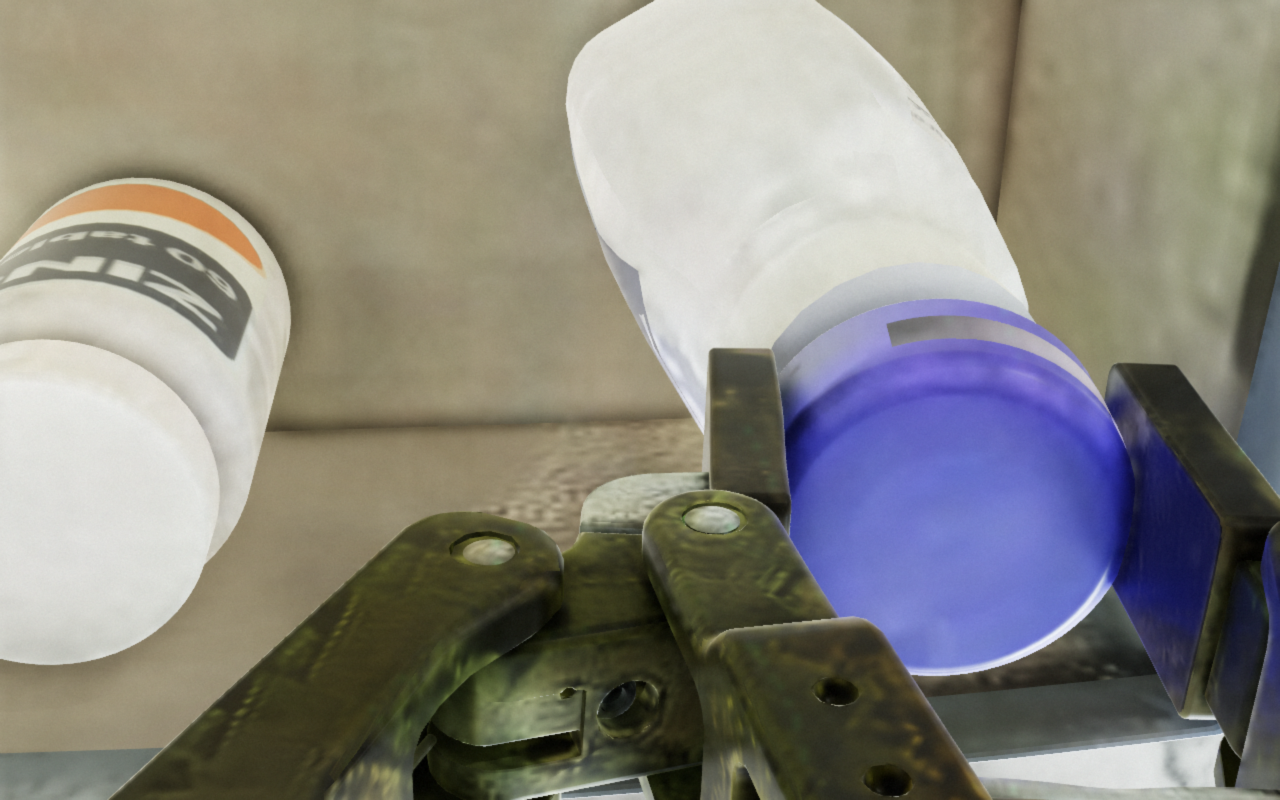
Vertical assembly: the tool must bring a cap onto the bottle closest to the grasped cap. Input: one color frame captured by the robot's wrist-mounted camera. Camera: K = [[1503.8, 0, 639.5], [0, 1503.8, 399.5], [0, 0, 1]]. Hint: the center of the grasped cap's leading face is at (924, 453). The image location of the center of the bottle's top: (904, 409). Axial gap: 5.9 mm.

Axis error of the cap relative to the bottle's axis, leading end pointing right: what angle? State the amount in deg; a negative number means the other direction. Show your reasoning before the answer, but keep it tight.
Leading end at (924, 453)
10 mm back along its center line: (937, 498)
If it were straight, that would be at (952, 492)
The difference has a component of 14.2 px left
At about 9.0 px/mm, that's 14.2 / 9.0 = 1.6 mm
Its rear end leans asin(1.6 / 10) = 9° that way, so its leading end points right
So: +9

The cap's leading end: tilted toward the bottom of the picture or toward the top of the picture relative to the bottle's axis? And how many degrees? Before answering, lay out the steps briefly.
Leading end at (924, 453)
10 mm back along its center line: (937, 498)
If it were straight, that would be at (952, 492)
The difference has a component of 5.8 px toward the bottom of the picture
At about 8.34 px/mm, that's 5.8 / 8.34 = 0.7 mm
Its rear end leans asin(0.7 / 10) = 4° that way, so its leading end points toward the top of the picture
So: Up, 4°

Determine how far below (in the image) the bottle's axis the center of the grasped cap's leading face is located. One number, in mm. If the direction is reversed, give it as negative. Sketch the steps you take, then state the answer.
Leading end at (924, 453), bottle at (904, 409)
Gap along the axis ≈ 5.9 mm
Pushed straight on, it lands at (910, 432)
Its miss has a component of 23.5 px toward the bottom of the picture
Scale that way ≈ 7.84 px/mm
Offset = 23.5 / 7.84 = 3.0 mm
So: +3.0

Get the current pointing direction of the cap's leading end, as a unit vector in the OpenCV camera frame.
[0.04, -0.45, 0.89]
